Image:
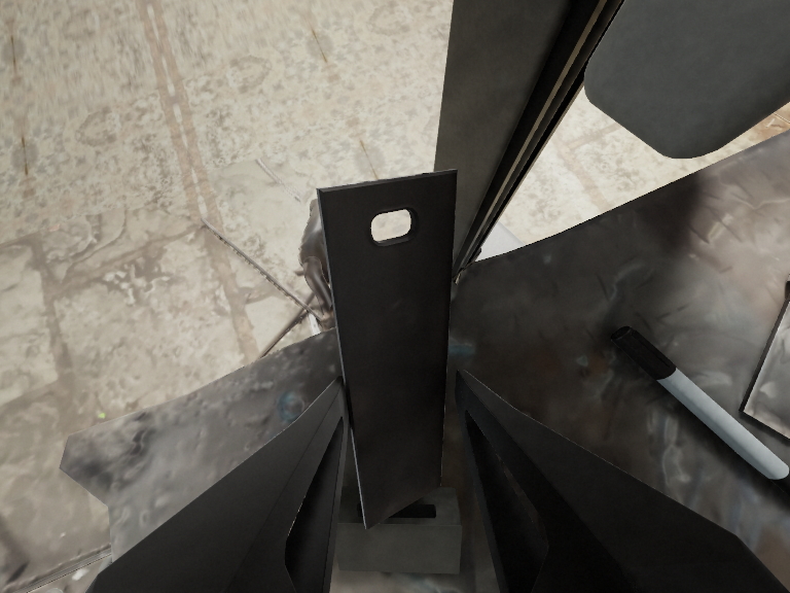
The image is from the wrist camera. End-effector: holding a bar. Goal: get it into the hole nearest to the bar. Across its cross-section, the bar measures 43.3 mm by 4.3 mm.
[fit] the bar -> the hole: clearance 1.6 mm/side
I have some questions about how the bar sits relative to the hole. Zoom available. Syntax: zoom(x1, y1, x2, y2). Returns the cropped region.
zoom(270, 143, 720, 593)
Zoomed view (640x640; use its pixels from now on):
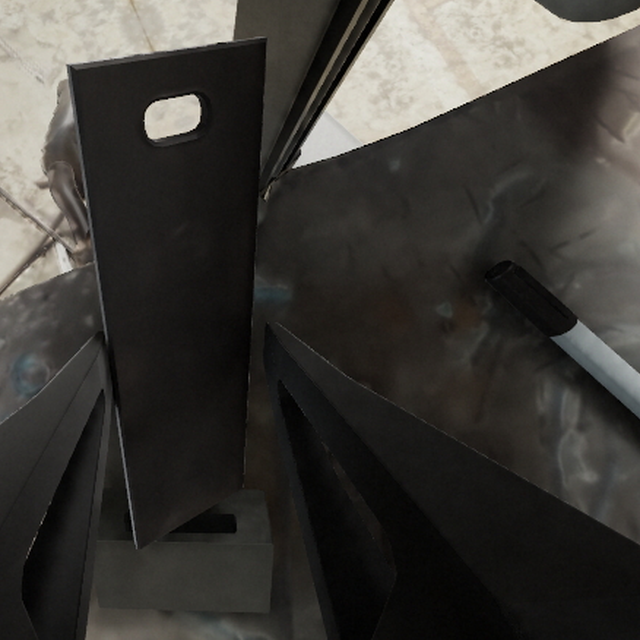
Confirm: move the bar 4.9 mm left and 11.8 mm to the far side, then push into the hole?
Not yet. Swing the bar's tail end 6 degrees to the far side, pivoting on its leading end. Twist it 29 degrees clockwise, as seen from its tail end. Then make that move, and push it straight in.
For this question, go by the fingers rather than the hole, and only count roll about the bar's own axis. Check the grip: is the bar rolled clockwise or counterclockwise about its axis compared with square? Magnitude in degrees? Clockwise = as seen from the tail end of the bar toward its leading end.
Counterclockwise, 25 degrees
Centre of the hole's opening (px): [179, 522]
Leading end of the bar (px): [191, 512]
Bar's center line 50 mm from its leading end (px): [188, 419]
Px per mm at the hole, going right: 2.4
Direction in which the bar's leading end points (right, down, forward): [0.03, 0.90, 0.44]
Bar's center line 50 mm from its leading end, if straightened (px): [187, 405]
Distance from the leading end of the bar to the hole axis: 12.7 mm
